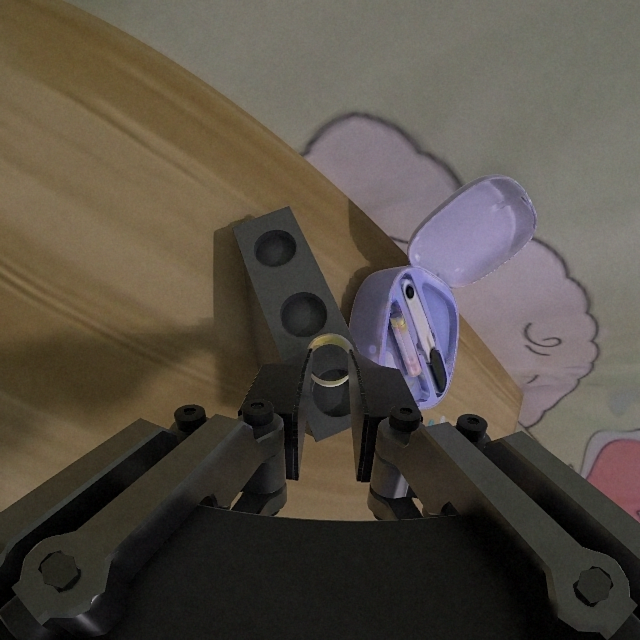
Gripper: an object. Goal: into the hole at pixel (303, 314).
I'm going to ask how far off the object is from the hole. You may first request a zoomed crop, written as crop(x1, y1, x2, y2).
crop(180, 280, 450, 550)
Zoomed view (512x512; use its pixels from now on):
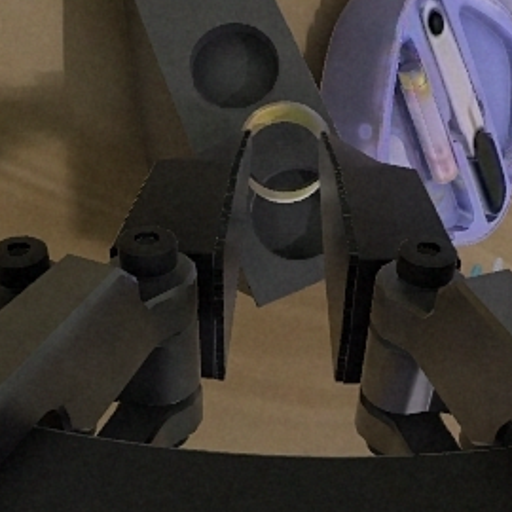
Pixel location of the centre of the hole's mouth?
[233, 64]
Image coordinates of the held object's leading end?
[284, 159]
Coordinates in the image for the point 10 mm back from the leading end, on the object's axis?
[285, 146]
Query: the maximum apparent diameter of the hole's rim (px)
90 px
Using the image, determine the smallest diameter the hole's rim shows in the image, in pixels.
85 px
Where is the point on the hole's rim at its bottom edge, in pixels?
[233, 108]
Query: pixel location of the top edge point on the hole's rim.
[234, 22]
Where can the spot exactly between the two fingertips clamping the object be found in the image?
[285, 142]
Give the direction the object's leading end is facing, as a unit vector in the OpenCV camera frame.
[0.01, 0.39, 0.92]
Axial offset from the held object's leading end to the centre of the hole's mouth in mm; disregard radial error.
16.5 mm
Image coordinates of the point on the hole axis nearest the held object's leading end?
[229, 42]
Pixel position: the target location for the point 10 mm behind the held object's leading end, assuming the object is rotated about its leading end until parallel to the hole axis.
[285, 151]
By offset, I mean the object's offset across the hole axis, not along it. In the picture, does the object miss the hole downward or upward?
It misses downward in the picture.
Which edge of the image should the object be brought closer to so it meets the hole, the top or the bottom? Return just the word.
top
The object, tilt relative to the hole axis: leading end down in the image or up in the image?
down
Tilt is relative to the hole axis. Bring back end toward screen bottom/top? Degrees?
Toward screen bottom, 6°
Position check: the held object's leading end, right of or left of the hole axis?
right
